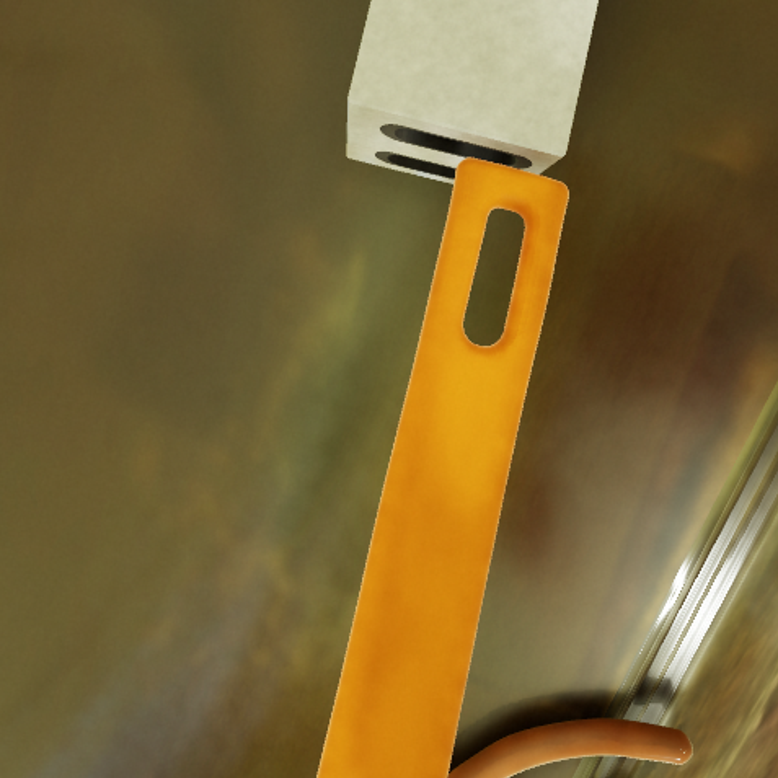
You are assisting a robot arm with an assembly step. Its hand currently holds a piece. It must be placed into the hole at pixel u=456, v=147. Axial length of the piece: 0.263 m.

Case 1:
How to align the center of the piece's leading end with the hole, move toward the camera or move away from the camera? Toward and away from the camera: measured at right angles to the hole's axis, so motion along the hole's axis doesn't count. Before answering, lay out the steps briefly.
Leading end at (515, 169), hole at (456, 147)
Gap along the axis ≈ 3.6 mm
Pushed straight in, it lands at (519, 150)
Its miss has a component of 10.6 px toward the camera
Scale that way ≈ 1.31 px/mm
Offset = 10.6 / 1.31 = 8.1 mm
Final answer: Away
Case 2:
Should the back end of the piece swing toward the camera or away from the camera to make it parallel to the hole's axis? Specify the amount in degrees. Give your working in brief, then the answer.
If it were straight, the piece would be seen about 77° from end-on
It's seen about 69° from end-on
Its back end leans 77 - 69 = 8° toward the camera, so its leading end points away from the camera
Final answer: Away, 8°
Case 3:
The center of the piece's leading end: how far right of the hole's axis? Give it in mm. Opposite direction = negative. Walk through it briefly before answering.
Leading end at (515, 169), hole at (456, 147)
Gap along the axis ≈ 3.6 mm
Pushed straight in, it lands at (519, 150)
Its miss has a component of 62.8 px right
Scale that way ≈ 5.27 px/mm
Offset = 62.8 / 5.27 = 11.9 mm
Final answer: 11.9
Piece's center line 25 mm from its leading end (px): (487, 300)
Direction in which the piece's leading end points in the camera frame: [0.22, -0.95, 0.23]
